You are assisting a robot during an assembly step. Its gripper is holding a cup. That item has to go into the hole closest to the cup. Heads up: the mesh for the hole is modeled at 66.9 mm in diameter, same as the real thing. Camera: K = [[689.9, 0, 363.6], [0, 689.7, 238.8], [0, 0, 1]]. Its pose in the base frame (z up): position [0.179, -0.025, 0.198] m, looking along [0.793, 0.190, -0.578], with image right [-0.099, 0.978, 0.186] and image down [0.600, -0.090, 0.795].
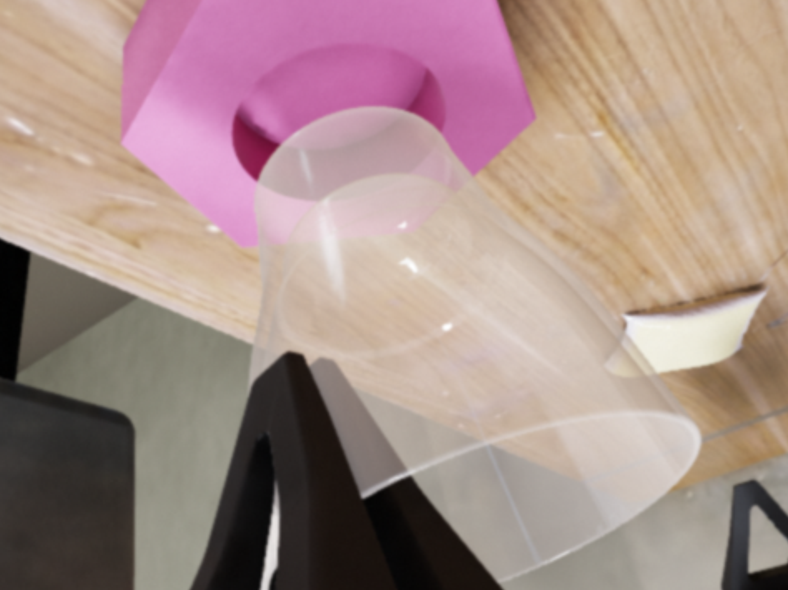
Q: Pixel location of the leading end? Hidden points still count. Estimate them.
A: (352, 183)
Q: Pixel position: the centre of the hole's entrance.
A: (341, 131)
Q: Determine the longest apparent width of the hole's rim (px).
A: 217 px
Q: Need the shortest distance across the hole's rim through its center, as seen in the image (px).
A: 154 px
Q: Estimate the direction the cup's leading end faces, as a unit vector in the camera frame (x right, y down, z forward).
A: [-0.27, -0.72, 0.64]
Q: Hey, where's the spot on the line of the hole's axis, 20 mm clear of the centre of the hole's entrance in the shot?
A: (352, 179)
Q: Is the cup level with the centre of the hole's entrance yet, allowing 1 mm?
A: no
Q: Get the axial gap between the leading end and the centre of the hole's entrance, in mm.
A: 16.9 mm
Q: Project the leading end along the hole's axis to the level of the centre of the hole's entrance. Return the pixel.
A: (343, 144)
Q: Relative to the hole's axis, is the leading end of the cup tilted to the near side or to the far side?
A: far side
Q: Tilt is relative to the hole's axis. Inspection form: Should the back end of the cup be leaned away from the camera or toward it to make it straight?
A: The back end should be leaned 4.4° away from the camera.
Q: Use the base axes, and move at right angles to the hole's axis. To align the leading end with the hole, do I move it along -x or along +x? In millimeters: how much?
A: -x, 5.6 mm
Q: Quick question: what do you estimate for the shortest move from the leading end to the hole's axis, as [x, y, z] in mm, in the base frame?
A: [-5.6, -1.2, 0.0]
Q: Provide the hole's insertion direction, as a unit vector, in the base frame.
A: [0.00, 0.00, -1.00]
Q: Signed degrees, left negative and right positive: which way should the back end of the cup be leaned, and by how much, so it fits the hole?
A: -5.6°
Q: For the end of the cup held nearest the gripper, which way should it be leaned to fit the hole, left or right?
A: left
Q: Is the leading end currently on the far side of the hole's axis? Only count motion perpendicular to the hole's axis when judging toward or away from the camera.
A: yes
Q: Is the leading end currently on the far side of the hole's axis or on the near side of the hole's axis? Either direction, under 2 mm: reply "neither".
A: far side
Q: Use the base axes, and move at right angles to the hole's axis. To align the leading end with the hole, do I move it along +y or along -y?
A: -y
